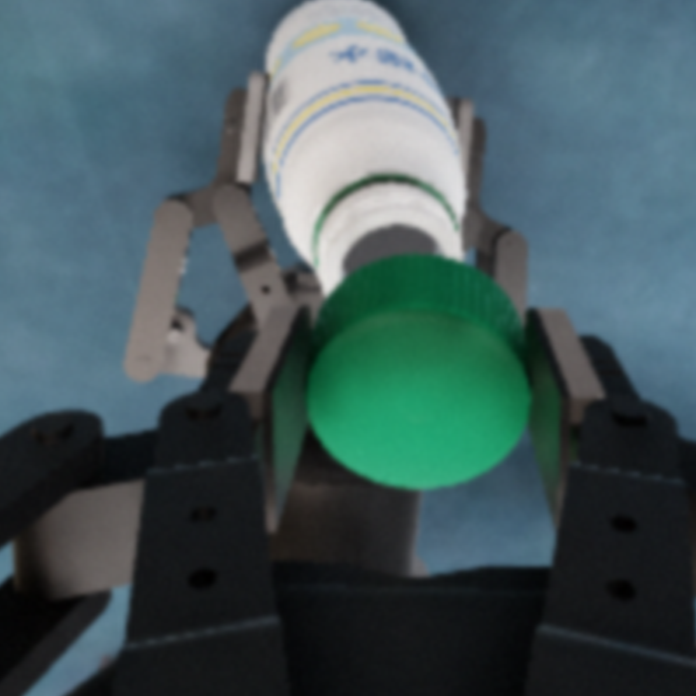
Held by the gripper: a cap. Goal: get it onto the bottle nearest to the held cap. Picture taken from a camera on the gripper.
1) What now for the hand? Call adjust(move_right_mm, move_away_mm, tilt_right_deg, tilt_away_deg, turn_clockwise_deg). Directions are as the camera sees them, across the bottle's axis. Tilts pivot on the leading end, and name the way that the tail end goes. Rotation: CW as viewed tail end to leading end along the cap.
adjust(-0.9, 3.9, 10, 1, 0)
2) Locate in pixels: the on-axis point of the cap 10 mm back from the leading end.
[417, 378]
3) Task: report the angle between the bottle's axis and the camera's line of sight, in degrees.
32
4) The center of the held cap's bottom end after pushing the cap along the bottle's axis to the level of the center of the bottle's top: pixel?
[394, 258]
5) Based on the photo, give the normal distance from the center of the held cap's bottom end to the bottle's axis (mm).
4
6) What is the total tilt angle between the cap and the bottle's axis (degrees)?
10
